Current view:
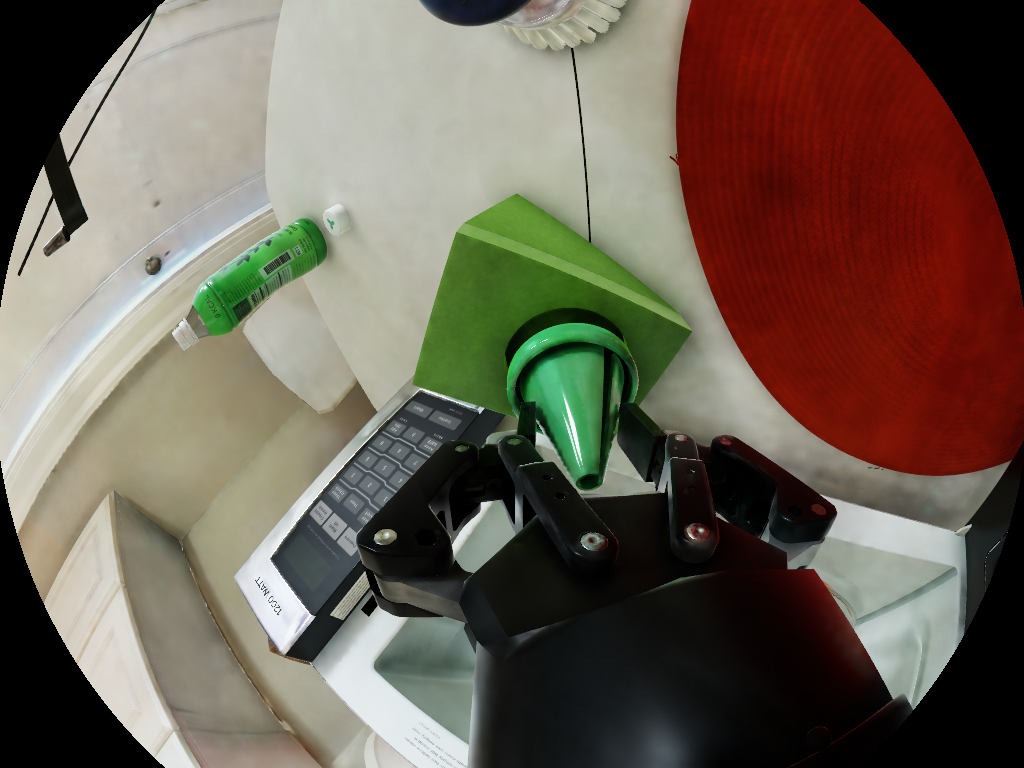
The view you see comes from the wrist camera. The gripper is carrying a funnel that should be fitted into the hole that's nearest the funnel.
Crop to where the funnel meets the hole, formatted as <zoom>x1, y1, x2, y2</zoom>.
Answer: <zoom>440, 240, 750, 550</zoom>
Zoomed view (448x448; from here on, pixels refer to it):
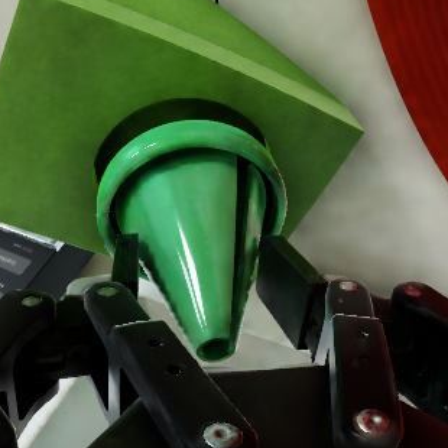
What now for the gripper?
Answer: Shift the funnel 1.3 mm left and 3.1 mm toward the camera. Then push it straight in.
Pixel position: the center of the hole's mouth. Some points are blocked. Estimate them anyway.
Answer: [183, 180]
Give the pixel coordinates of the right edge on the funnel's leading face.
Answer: [280, 188]
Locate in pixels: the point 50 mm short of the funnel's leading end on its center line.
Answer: [208, 300]
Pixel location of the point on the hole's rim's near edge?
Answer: [170, 99]
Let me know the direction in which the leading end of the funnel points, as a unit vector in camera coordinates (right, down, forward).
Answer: [0.02, -0.59, 0.80]
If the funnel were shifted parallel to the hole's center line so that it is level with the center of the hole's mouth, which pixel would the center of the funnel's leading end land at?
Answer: [188, 186]
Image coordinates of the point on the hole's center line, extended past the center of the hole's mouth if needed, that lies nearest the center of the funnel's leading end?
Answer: [186, 196]
